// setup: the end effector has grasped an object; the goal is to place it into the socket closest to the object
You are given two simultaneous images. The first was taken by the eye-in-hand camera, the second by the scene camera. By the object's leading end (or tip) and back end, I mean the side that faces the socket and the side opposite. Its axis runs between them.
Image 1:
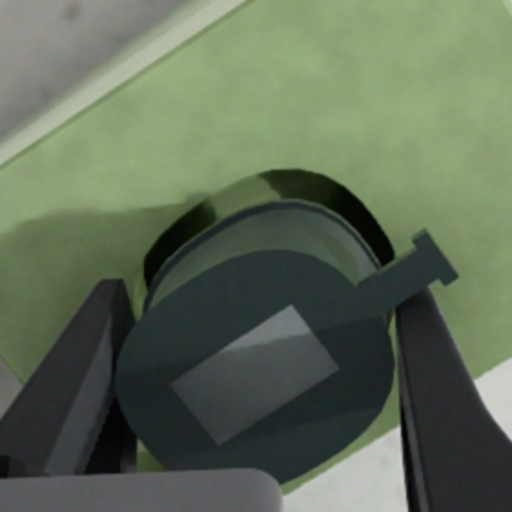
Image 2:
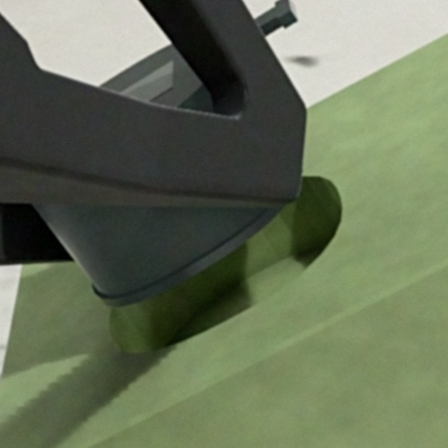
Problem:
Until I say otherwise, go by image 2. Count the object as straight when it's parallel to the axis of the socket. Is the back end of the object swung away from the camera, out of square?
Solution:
Yes

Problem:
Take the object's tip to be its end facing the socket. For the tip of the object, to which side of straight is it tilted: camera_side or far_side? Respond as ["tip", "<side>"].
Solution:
["tip", "camera_side"]

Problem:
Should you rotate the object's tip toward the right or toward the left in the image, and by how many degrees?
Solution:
Toward the left, 2°

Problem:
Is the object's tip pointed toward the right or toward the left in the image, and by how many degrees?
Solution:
Toward the right, 2°
